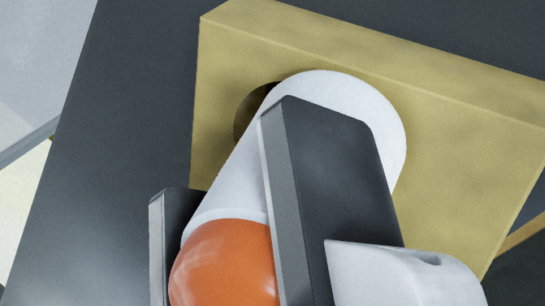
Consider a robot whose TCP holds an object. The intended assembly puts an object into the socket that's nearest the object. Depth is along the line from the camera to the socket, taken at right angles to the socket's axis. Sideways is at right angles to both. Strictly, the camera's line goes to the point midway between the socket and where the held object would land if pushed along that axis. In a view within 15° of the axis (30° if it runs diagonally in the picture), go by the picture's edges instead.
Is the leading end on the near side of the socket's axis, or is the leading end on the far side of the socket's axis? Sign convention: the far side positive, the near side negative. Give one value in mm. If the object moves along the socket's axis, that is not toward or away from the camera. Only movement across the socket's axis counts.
-11.5
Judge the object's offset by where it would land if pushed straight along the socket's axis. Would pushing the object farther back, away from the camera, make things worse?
No
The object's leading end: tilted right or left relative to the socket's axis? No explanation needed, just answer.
left
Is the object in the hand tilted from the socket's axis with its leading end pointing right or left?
left
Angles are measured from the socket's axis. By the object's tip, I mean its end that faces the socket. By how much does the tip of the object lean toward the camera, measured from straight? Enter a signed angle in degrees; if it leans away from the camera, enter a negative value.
2°
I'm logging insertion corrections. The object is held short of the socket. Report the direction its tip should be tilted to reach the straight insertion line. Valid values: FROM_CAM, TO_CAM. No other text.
FROM_CAM
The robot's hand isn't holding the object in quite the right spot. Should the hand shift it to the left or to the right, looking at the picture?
It should shift it to the left.
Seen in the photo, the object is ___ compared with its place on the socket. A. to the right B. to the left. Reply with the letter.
A
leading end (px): [332, 133]
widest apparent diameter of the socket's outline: 145 px
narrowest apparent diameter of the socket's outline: 114 px
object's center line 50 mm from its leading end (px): [249, 299]
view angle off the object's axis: 37 degrees
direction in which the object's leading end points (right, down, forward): [0.35, -0.54, 0.76]
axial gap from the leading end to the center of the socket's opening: 2.4 mm
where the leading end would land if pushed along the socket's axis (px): [335, 128]
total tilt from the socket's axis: 5 degrees
